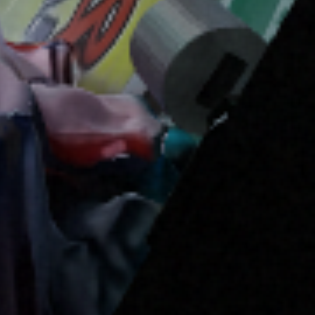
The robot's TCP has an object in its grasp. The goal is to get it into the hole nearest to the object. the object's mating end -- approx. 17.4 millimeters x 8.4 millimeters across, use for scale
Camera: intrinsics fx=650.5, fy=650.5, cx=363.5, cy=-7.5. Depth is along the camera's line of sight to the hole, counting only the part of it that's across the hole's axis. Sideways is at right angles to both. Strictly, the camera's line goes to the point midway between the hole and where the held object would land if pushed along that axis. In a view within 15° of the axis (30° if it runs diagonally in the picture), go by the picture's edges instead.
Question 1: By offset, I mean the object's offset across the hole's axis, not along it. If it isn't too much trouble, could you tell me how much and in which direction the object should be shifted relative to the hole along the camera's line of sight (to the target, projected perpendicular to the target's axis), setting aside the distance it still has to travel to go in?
6 mm toward the camera

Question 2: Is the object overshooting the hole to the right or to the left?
left

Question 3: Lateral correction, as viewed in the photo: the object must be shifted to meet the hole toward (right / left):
Right

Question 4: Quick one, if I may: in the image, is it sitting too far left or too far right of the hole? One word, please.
left
